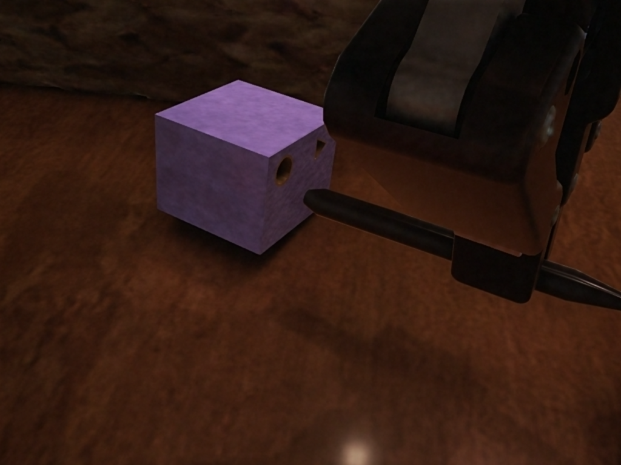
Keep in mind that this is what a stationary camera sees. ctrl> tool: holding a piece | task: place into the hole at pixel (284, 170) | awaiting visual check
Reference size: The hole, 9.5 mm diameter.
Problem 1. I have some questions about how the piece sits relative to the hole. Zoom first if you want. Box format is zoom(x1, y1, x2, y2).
zoom(170, 70, 390, 290)
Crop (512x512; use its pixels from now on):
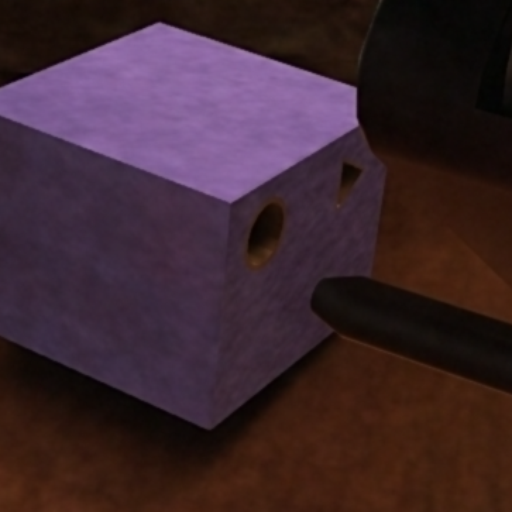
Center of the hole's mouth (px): [265, 233]
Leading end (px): [320, 295]
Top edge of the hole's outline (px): [277, 202]
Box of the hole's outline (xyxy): [247, 202, 283, 265]
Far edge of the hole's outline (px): [279, 239]
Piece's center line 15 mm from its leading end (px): [417, 328]
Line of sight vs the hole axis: 64°
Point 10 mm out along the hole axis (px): [324, 256]
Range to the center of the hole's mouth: 21.2 cm
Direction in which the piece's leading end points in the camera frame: [-0.85, -0.31, 0.42]
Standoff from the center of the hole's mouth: 15 mm
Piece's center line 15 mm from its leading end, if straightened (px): [417, 334]
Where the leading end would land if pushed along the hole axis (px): [231, 260]
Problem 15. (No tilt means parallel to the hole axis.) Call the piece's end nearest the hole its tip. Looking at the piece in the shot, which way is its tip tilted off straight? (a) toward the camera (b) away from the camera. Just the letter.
b
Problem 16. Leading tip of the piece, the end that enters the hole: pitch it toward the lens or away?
Toward the lens
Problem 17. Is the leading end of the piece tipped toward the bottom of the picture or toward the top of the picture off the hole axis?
Down
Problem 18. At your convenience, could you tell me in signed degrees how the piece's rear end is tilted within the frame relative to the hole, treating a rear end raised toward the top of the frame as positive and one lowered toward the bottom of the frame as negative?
+3°
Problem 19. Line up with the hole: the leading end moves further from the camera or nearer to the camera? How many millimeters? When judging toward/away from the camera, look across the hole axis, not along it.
7 mm further
